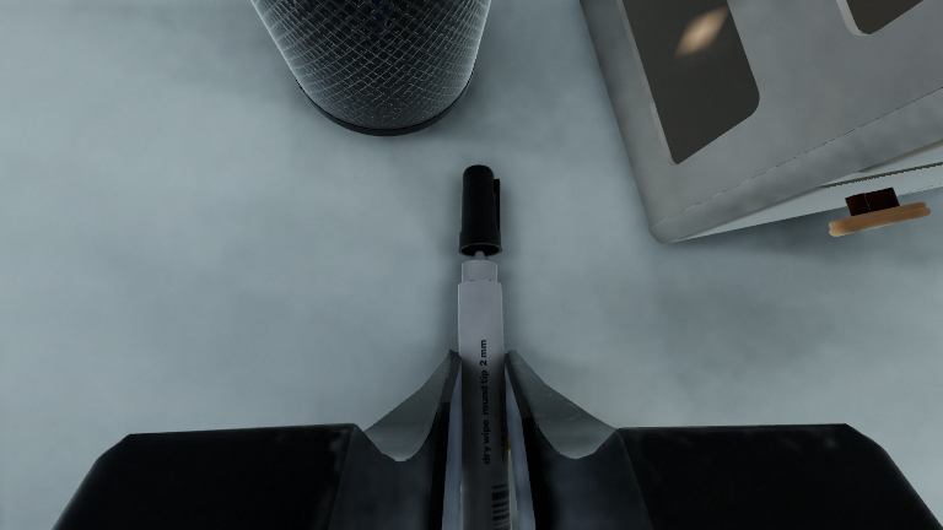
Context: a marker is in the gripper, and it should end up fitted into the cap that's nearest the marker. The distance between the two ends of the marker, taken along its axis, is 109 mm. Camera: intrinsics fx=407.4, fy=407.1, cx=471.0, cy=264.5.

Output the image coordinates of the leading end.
(479, 251)

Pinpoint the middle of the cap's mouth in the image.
(480, 250)

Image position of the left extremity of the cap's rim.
(461, 251)

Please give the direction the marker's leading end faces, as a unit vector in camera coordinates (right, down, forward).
[-0.02, -0.96, 0.29]

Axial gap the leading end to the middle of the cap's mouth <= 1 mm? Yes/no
Yes

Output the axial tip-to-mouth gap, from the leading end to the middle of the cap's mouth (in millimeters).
1 mm
